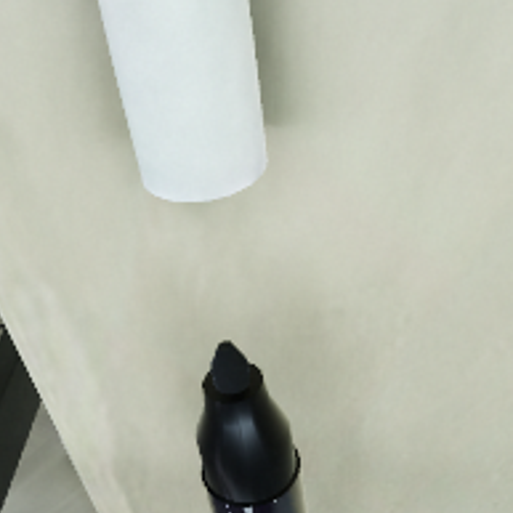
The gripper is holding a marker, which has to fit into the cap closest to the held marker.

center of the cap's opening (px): (204, 167)
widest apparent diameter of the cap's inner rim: 123 px
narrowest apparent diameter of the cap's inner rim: 60 px
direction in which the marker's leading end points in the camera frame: [-0.15, -0.77, -0.62]
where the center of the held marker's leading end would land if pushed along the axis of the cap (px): (199, 216)
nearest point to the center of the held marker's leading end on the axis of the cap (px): (226, 290)
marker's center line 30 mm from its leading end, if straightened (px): (252, 479)

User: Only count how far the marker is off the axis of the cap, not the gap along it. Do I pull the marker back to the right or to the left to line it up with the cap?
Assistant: right

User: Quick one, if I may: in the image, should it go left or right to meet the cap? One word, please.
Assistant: right

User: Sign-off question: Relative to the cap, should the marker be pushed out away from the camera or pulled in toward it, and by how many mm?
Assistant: Out away from the camera, 10.0 mm

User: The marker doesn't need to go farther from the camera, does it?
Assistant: Yes, it does.

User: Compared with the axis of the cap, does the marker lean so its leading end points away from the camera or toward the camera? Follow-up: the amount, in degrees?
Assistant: away, 5°
